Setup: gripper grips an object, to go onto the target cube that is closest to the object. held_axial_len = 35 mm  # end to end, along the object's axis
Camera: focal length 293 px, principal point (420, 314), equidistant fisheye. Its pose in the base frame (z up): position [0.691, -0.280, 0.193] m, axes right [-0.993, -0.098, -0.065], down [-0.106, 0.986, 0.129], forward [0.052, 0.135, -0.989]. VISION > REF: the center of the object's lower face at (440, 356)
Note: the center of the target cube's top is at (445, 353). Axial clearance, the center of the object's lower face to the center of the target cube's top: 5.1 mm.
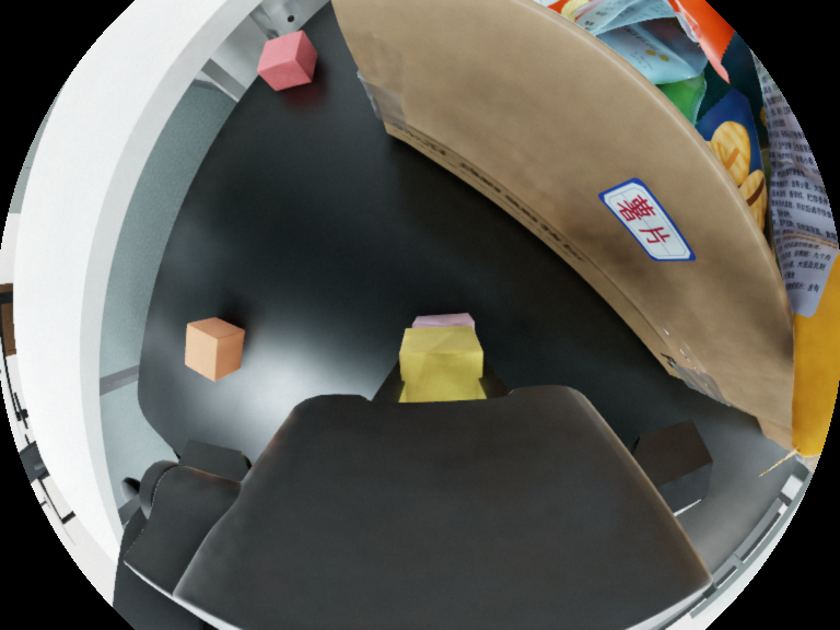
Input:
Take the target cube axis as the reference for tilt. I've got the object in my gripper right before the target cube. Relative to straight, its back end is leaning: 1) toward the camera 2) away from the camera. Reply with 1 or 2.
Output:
2

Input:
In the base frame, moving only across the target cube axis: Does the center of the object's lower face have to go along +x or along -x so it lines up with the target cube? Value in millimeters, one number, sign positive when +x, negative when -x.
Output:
-2.8

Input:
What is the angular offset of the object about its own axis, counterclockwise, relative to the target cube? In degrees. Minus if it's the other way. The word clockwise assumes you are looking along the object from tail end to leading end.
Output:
-2

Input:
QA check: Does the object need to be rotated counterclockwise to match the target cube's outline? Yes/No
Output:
Yes

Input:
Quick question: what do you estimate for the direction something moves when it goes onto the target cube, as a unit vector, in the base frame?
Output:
[0.00, 0.00, -1.00]

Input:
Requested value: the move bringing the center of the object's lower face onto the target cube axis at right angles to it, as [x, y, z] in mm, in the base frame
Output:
[-2.8, -0.9, 0.0]

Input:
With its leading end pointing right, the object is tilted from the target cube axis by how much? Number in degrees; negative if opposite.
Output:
-1

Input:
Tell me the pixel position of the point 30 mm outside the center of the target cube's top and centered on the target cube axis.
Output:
(446, 370)

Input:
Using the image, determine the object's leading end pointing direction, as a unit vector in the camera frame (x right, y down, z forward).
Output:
[0.04, -0.27, 0.96]

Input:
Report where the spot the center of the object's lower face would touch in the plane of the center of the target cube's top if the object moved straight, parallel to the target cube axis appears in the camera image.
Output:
(440, 354)
